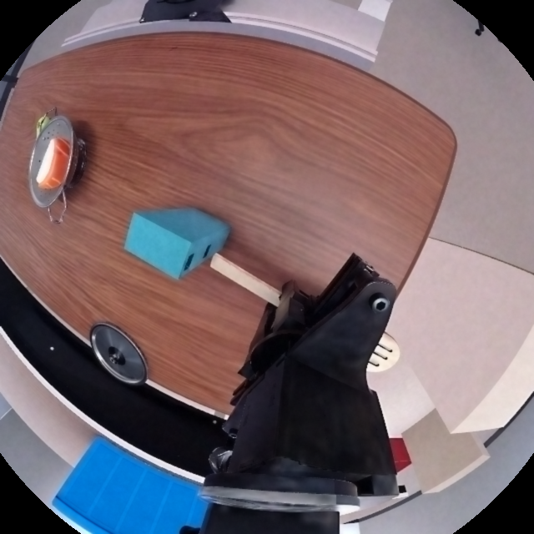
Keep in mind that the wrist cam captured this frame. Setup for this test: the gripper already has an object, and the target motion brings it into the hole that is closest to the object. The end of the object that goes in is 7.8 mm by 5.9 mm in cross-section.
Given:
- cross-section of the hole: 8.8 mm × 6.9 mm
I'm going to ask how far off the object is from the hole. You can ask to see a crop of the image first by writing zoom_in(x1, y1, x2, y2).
zoom_in(180, 210, 280, 310)
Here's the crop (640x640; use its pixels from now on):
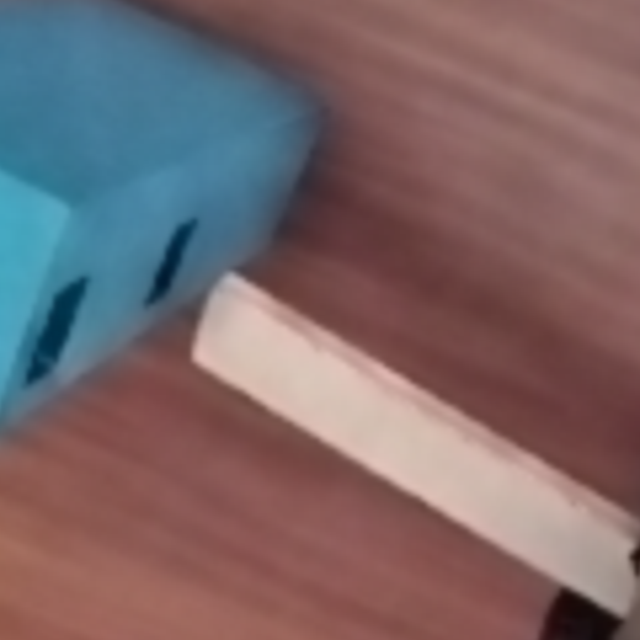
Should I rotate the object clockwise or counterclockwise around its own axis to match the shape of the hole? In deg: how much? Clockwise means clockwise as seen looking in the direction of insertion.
Unclear from this view: somewhere between 25° clockwise and 4° counterclockwise. I'd look again from closer, or from another side.
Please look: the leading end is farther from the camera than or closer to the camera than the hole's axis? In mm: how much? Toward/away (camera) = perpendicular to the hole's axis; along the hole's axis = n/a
Can't tell exactly from this view: somewhere between 11.0 mm closer and 1.0 mm closer. I'd look again from closer, or from another side.
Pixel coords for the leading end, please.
(204, 310)
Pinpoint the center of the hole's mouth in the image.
(170, 262)
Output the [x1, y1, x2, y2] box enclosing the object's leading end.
[176, 270, 231, 351]
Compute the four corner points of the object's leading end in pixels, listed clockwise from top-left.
(212, 282), (231, 270), (196, 336), (176, 351)
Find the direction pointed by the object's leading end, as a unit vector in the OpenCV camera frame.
[-0.86, -0.51, -0.05]
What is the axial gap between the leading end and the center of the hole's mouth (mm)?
6.0 mm
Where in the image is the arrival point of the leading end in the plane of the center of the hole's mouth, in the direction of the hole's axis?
(147, 281)
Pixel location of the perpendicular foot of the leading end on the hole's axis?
(225, 290)
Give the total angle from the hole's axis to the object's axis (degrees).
4°
